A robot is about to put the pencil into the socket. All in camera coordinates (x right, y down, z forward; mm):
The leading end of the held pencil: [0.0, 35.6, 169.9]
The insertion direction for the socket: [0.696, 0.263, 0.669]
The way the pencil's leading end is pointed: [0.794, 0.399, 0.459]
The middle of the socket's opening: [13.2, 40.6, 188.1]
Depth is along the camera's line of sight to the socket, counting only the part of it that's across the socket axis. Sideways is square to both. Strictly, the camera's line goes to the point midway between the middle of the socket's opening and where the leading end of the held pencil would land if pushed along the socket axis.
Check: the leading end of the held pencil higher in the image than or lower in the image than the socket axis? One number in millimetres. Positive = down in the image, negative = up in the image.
1.0
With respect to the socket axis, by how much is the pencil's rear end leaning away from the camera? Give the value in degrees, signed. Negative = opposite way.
13
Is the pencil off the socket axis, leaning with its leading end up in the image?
no
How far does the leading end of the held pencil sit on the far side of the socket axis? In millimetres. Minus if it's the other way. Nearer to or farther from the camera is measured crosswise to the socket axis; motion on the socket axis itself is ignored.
-3.9
